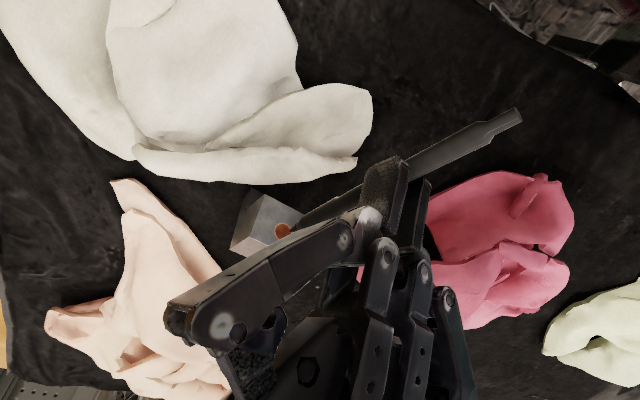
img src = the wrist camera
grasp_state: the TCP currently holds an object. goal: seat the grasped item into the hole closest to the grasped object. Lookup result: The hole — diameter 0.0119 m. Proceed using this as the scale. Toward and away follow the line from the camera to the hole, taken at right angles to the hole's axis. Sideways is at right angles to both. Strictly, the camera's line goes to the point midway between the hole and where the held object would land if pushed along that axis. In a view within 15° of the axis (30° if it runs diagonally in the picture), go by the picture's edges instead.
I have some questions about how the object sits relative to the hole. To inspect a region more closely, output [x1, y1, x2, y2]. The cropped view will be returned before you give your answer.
[230, 180, 330, 280]
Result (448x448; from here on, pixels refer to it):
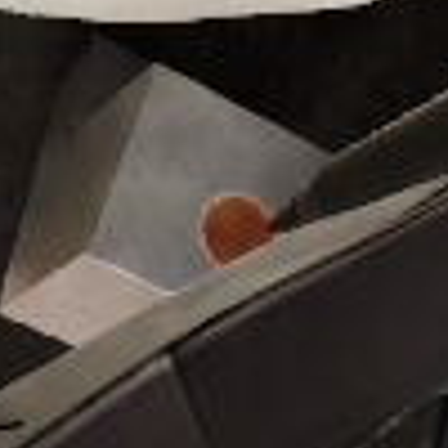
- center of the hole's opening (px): (238, 233)
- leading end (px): (271, 229)
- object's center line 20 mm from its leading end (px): (353, 187)
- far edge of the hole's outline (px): (267, 217)
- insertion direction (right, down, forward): [-0.54, 0.34, 0.77]
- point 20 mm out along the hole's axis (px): (302, 197)
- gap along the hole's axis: 8.4 mm
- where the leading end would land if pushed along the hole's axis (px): (245, 243)
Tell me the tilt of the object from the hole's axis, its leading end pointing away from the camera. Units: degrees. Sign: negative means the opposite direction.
-7
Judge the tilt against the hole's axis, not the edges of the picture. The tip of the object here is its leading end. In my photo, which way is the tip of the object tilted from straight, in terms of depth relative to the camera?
Toward the camera
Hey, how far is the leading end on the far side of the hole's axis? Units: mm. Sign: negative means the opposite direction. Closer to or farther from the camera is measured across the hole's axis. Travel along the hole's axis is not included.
0.3
